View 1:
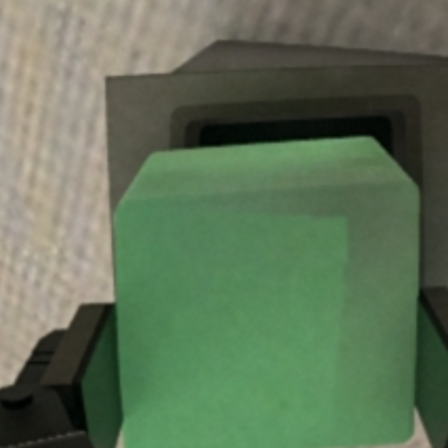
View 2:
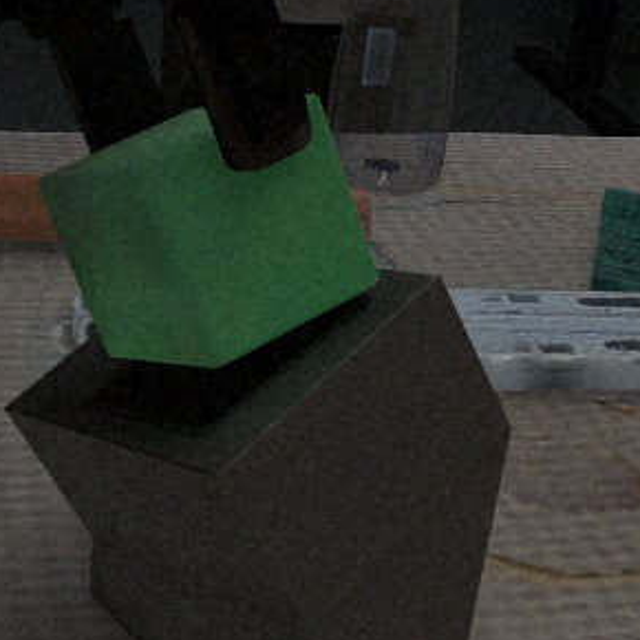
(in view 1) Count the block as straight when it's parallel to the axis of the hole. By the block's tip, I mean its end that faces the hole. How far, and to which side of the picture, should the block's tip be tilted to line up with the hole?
4° to the right
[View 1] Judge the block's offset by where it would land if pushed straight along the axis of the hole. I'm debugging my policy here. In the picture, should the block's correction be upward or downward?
Upward
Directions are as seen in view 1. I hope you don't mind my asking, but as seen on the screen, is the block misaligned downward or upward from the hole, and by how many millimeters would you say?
Downward, 6 mm
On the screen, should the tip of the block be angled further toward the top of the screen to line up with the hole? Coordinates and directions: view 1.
No
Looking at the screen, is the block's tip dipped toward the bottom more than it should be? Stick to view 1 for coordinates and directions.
No
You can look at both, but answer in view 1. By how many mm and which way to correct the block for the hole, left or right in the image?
7 mm right
